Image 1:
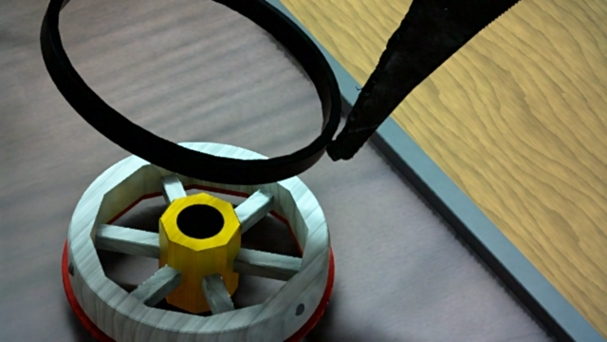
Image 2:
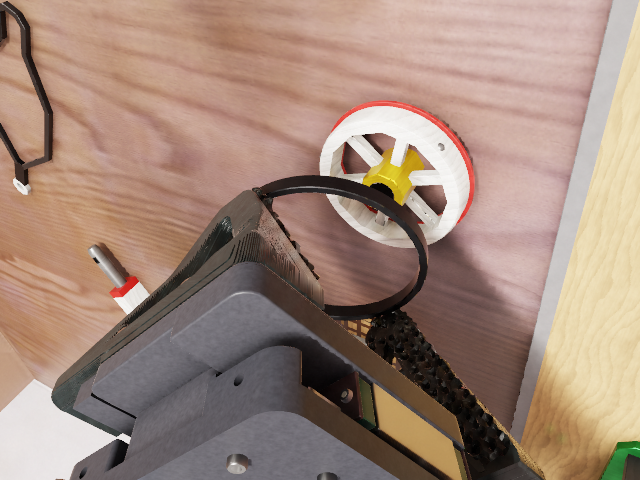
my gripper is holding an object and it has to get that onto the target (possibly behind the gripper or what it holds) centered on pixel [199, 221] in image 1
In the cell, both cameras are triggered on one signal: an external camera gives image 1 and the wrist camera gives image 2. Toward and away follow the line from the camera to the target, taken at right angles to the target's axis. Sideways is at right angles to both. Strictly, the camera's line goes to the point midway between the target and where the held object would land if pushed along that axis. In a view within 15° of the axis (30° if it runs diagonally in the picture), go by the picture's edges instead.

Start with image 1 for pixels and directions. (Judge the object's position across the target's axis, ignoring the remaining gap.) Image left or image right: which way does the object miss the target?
Image left
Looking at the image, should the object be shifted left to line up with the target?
No
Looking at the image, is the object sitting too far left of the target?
Yes
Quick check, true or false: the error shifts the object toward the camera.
False
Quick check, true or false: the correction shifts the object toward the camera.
True
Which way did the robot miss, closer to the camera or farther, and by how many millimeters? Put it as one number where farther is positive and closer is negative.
+4 mm
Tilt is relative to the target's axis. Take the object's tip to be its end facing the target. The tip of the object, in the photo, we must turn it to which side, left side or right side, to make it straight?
right
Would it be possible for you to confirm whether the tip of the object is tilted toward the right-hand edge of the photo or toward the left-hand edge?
It is tilted toward the left-hand edge.
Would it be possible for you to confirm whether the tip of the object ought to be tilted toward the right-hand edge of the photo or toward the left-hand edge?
It ought to be tilted toward the right-hand edge.
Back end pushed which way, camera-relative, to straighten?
Toward the camera.
